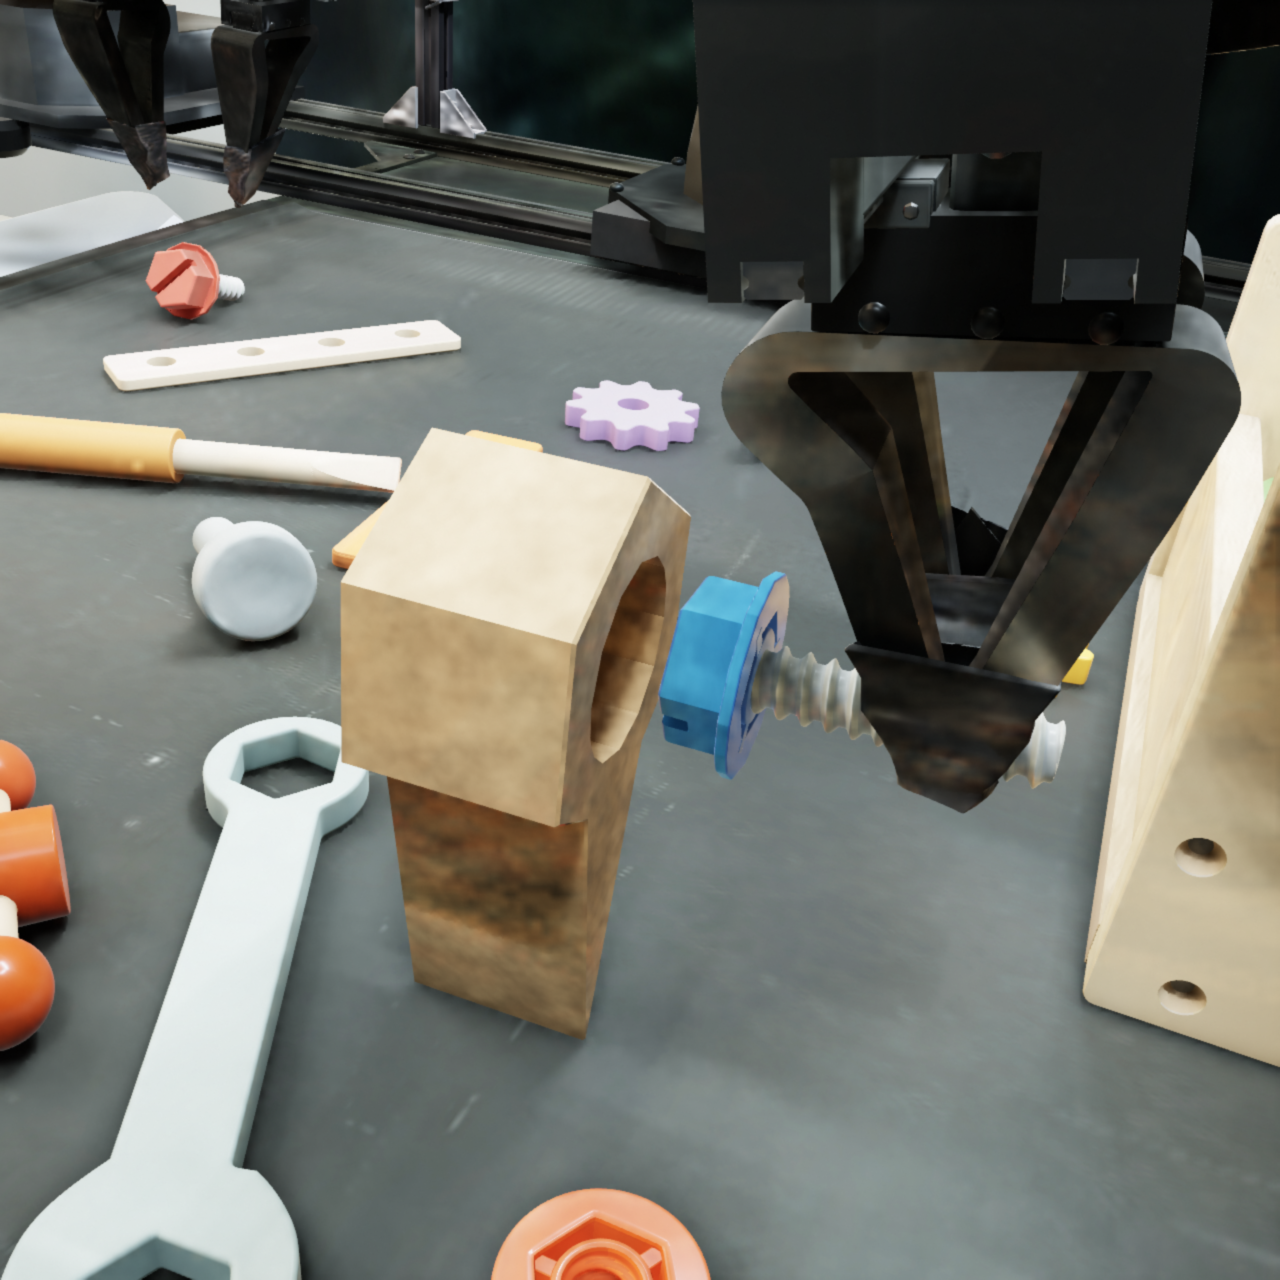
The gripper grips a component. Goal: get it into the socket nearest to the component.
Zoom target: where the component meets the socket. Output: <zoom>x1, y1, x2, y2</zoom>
<zoom>540, 310, 1280, 1050</zoom>
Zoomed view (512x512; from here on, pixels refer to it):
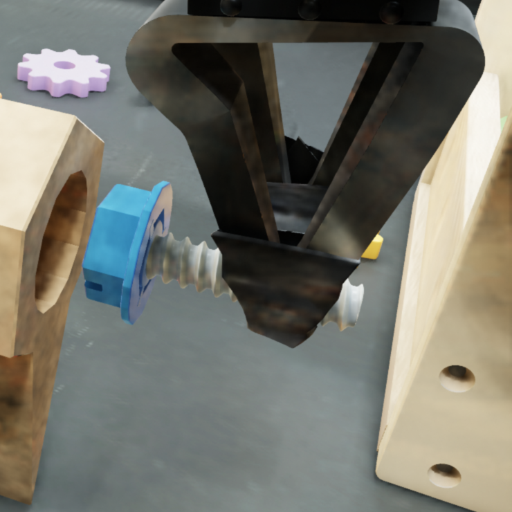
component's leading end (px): (99, 240)
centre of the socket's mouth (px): (62, 241)
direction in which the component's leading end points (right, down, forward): [-0.94, -0.24, 0.26]
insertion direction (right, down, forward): [-0.94, -0.25, 0.25]
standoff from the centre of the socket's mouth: 9.1 mm
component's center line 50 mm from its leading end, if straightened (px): (311, 296)
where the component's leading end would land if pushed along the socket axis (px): (63, 230)

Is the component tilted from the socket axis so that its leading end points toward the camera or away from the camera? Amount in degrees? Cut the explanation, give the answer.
away, 1°

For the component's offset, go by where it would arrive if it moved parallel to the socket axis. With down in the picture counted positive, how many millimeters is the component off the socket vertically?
-2.6 mm

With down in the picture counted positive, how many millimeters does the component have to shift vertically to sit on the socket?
2.6 mm

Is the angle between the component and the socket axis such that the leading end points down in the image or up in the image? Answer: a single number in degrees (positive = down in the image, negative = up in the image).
0
